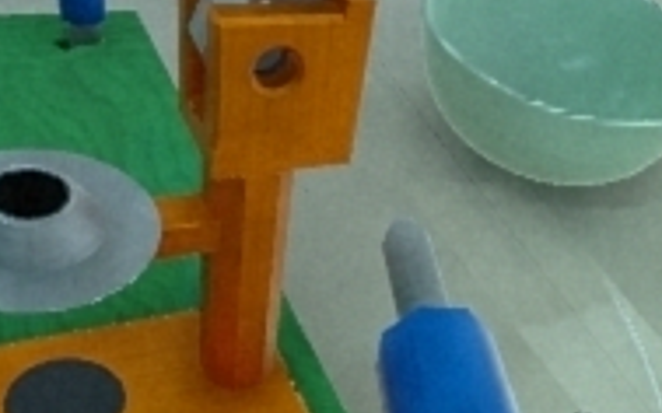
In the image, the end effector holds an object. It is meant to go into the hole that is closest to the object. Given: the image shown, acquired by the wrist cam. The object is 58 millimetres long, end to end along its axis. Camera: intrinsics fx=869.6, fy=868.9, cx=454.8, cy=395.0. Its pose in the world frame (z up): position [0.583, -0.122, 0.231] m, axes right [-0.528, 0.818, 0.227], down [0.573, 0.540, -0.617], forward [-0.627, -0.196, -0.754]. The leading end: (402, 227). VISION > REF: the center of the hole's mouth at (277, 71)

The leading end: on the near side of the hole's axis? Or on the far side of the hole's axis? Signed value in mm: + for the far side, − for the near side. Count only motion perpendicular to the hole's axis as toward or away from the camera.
+2.4
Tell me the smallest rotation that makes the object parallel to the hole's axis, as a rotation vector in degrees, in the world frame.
[-9, 5, 19]
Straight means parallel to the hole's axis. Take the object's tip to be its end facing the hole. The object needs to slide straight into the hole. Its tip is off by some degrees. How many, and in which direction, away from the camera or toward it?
19 degrees, away from the camera.
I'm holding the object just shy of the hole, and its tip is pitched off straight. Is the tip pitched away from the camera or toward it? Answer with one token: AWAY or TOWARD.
AWAY
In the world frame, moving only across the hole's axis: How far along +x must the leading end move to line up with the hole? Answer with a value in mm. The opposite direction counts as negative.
+3.5
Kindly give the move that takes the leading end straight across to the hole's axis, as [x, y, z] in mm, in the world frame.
[3.5, -2.0, 0.2]
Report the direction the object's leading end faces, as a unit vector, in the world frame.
[-0.74, -0.65, -0.17]
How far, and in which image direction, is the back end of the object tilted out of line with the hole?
10° to the left
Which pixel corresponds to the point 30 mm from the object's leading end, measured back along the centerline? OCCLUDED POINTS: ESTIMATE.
(443, 386)
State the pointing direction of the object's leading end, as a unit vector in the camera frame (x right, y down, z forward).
[-0.18, -0.67, 0.72]
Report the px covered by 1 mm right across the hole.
7.0
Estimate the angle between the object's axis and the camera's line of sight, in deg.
33°
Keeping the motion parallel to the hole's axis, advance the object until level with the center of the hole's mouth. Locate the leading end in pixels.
(303, 71)
